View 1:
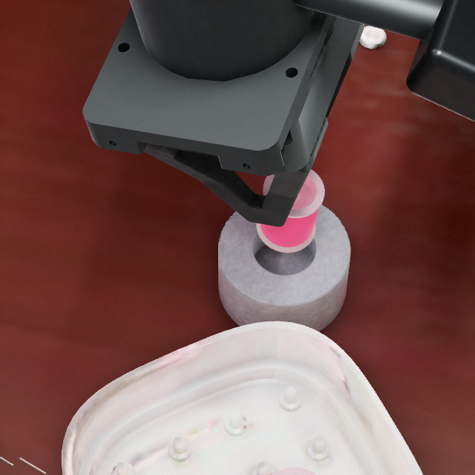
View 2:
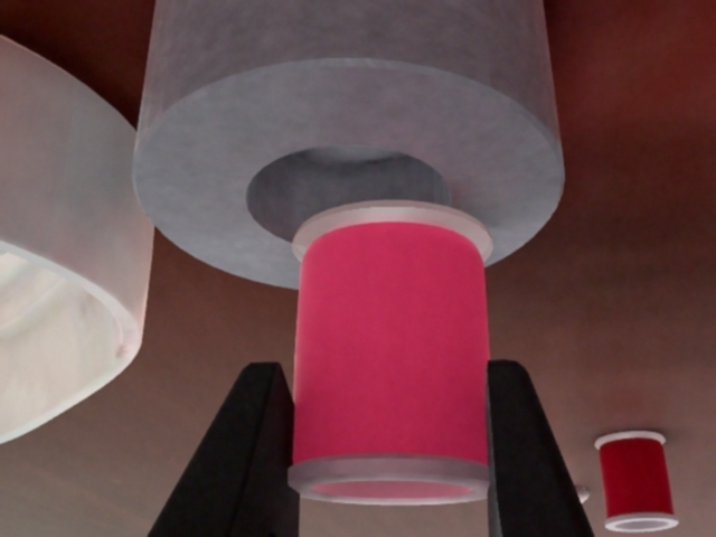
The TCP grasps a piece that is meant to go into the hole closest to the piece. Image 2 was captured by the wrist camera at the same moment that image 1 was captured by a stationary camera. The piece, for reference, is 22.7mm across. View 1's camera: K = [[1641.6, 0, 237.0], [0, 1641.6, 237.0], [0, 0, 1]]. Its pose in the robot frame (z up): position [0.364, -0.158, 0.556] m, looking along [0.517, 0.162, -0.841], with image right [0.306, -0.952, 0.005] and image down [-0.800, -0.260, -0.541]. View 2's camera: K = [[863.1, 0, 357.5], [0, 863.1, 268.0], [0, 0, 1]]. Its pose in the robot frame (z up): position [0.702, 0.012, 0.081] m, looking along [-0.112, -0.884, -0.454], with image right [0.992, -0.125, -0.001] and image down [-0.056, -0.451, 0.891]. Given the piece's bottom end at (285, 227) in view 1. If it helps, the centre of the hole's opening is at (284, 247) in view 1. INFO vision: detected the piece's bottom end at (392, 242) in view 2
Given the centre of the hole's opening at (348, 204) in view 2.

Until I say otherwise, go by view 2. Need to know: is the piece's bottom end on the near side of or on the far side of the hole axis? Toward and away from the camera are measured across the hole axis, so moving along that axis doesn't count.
Near side
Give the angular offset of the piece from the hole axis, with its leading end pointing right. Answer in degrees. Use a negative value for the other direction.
+1
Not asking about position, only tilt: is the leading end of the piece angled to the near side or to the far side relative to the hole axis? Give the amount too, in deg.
5 degrees to the near side
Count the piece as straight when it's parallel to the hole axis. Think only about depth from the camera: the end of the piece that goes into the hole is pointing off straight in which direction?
Toward the camera
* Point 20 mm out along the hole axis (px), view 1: (286, 219)
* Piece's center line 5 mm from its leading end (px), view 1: (287, 220)
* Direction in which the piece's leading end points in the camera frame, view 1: [-0.08, 0.49, 0.87]
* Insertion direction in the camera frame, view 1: [-0.01, 0.54, 0.84]
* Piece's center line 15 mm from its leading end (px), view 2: (391, 370)
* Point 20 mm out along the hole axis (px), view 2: (347, 361)
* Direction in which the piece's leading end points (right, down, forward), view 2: [0.02, -0.93, 0.37]
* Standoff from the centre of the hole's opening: 6 mm
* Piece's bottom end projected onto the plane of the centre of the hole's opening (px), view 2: (391, 196)
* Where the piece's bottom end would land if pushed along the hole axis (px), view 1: (285, 236)
